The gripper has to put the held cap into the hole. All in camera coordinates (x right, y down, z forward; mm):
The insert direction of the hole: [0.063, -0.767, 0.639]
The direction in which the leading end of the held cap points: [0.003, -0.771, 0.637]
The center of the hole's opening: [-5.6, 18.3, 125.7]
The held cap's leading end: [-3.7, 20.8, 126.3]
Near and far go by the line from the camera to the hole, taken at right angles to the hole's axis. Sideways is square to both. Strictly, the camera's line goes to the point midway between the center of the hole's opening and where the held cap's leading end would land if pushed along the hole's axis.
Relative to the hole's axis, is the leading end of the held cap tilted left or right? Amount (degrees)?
3.5° left
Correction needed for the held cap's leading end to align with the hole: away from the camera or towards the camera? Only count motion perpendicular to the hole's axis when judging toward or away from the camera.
Towards
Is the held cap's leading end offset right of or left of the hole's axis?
Right
